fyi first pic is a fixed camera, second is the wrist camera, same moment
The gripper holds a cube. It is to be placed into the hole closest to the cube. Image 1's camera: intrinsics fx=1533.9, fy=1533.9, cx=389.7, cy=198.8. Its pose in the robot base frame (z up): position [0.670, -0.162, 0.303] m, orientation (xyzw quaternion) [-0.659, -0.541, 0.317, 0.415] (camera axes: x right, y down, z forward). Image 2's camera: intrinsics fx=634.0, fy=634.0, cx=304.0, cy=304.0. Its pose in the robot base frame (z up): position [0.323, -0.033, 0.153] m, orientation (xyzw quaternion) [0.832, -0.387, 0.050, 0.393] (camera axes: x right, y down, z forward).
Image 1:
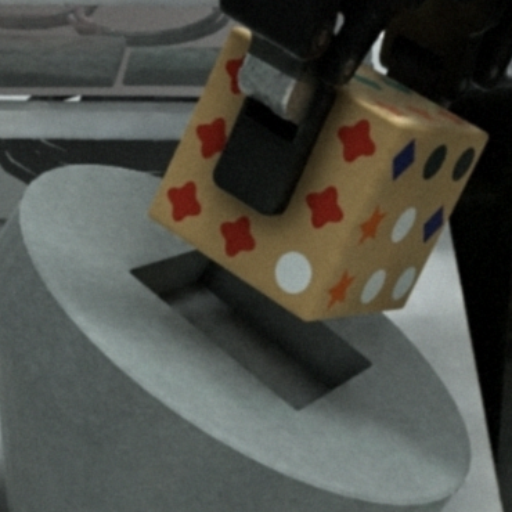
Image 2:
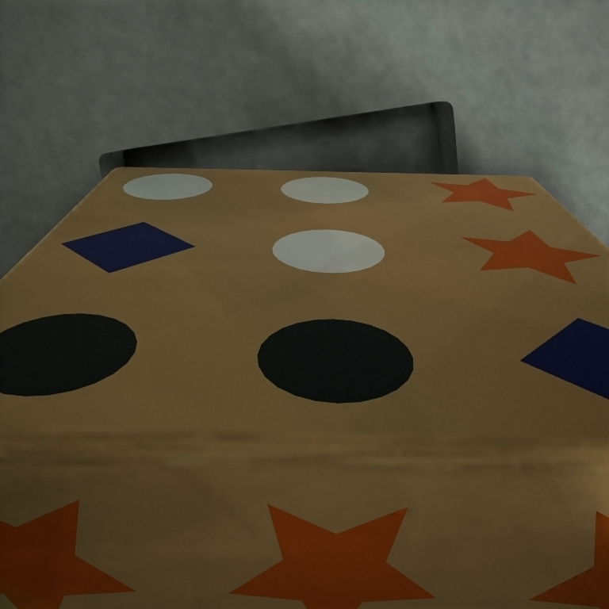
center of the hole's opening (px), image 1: (256, 319)
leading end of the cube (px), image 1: (278, 265)
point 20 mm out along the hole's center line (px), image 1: (294, 265)
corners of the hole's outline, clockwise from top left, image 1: (126, 270), (222, 241), (374, 364), (297, 412)
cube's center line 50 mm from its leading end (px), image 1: (353, 106)
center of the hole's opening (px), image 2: (299, 297)
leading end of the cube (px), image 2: (317, 349)
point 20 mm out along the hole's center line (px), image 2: (298, 336)
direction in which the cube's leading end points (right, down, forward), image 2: [0.01, -0.46, 0.89]
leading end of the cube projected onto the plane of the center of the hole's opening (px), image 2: (314, 312)
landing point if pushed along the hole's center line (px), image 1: (244, 314)
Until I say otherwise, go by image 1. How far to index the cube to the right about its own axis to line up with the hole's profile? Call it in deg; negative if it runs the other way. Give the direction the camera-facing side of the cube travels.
+10
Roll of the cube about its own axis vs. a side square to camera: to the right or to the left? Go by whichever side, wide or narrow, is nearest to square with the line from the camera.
left
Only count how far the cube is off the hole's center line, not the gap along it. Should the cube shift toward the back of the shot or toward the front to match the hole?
Toward the back
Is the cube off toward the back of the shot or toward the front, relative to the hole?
Toward the front
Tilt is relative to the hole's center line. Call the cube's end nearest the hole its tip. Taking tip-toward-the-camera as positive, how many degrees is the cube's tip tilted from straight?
4 degrees
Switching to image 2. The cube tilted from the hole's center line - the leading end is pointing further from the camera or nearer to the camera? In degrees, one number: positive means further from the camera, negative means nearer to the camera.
-9
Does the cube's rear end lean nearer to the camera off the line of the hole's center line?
no
